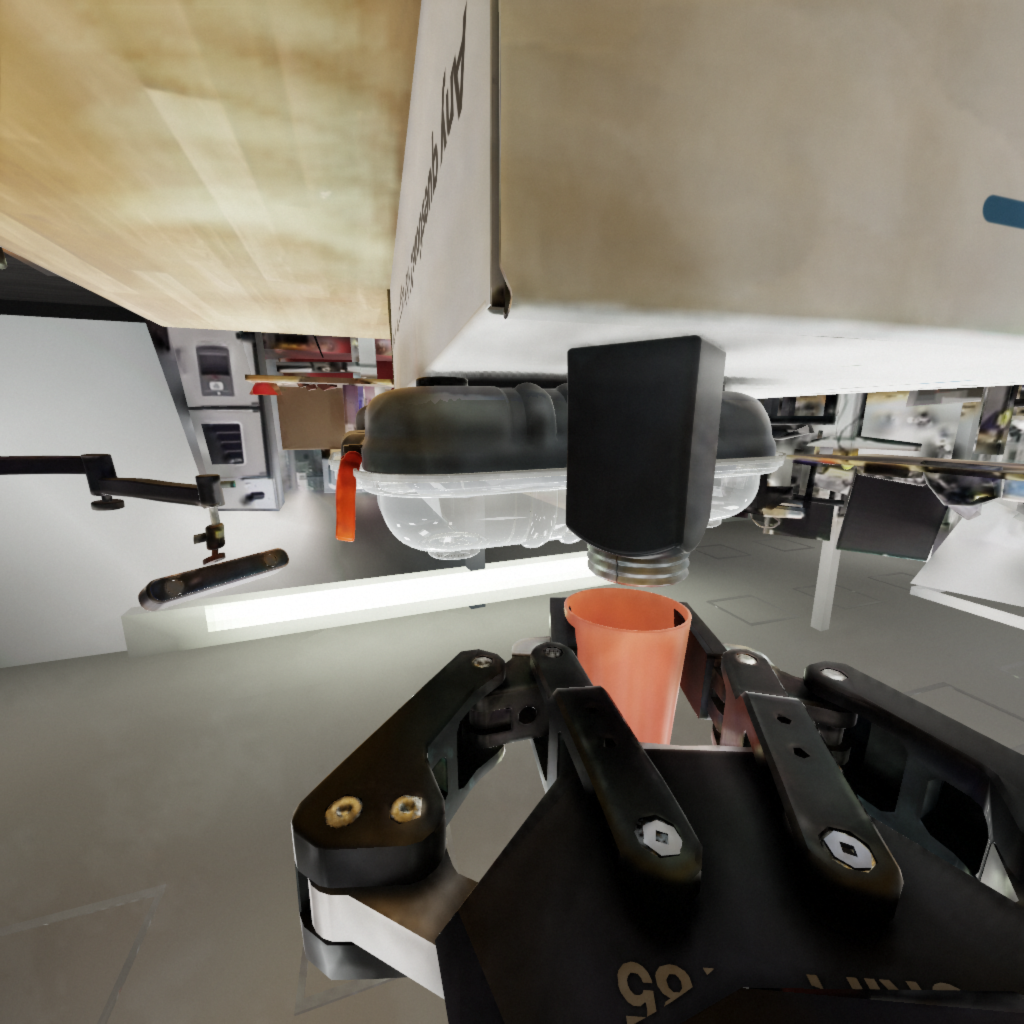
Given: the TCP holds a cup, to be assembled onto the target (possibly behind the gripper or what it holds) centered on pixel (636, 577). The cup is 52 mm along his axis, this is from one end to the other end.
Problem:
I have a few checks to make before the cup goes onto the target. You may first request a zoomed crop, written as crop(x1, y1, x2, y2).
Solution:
crop(540, 530, 740, 730)
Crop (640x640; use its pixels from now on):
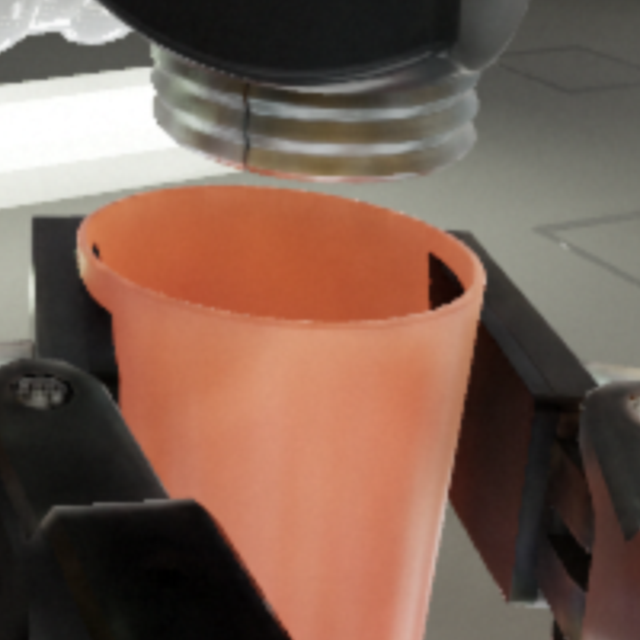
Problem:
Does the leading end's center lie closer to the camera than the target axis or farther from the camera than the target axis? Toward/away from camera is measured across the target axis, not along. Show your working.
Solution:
Leading end at [274, 241], target at [309, 153]
Gap along the axis ≈ 10.7 mm
Pushed straight on, it lands at [280, 142]
Its miss has a component of 8.0 px farther from the camera
Scale that way ≈ 3.32 px/mm
Offset = 8.0 / 3.32 = 2.4 mm
Answer: farther
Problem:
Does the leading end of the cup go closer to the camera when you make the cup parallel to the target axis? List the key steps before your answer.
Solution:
Leading end at [274, 241]
30 mm back along its center line: [264, 515]
If it were straight, that would be at [261, 503]
The difference has a component of 11.8 px closer to the camera
At about 5.41 px/mm, that's 11.8 / 5.41 = 2.2 mm
Its back end leans asin(2.2 / 30) = 4° that way, so its leading end points farther from the camera
Answer: yes
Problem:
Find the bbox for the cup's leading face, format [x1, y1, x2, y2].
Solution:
[78, 182, 485, 318]
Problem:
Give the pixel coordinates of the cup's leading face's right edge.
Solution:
[488, 261]
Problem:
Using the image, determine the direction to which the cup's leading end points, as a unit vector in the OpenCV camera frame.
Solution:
[0.00, -0.99, -0.13]
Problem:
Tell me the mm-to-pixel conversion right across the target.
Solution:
10.5
